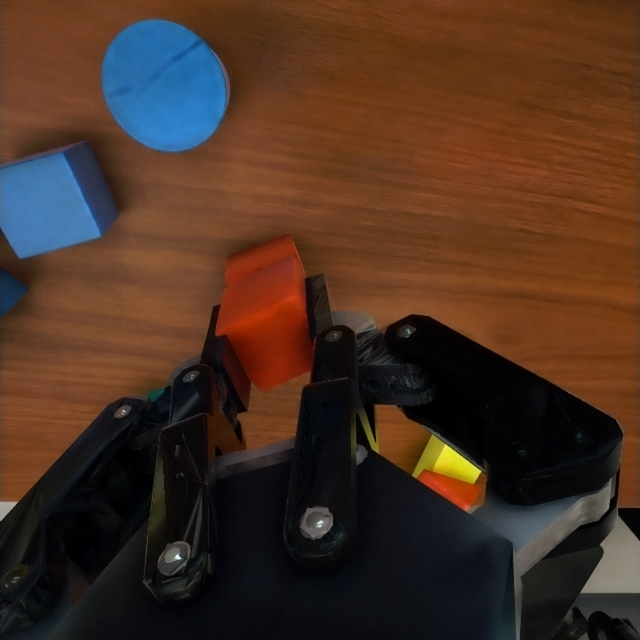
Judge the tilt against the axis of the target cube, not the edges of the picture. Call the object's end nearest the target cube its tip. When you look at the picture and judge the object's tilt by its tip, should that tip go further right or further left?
The tip should go further left.
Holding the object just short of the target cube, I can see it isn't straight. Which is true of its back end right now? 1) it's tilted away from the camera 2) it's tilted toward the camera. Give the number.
1
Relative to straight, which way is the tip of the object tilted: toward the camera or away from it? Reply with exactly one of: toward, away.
toward
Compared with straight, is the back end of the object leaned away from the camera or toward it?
Away from the camera
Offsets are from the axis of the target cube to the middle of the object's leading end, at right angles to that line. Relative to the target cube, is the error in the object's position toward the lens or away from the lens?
Toward the lens
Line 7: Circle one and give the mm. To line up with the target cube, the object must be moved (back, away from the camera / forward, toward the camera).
Back, away from the camera, 1.3 mm
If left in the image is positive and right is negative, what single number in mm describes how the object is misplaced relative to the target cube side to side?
-1.0 mm
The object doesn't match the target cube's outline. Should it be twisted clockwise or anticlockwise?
clockwise
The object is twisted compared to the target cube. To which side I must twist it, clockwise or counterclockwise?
Clockwise
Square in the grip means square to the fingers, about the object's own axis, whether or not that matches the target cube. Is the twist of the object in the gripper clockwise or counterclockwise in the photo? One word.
counterclockwise
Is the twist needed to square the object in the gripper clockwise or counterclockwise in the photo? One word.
clockwise
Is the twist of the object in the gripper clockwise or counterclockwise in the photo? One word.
counterclockwise
